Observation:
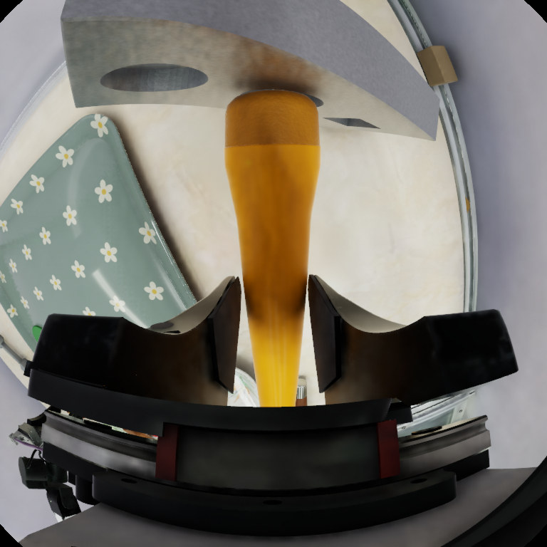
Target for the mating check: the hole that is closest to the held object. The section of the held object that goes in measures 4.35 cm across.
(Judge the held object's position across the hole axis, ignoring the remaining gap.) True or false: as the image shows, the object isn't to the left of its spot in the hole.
False
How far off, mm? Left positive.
5.5 mm
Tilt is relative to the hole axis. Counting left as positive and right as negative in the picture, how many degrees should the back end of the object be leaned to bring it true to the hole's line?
6.3°
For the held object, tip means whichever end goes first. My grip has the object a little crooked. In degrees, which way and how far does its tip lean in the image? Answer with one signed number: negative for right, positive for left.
6.3°
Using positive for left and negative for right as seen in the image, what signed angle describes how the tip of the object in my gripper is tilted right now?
6.3°
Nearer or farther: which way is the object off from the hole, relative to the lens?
Nearer
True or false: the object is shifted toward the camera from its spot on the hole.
True
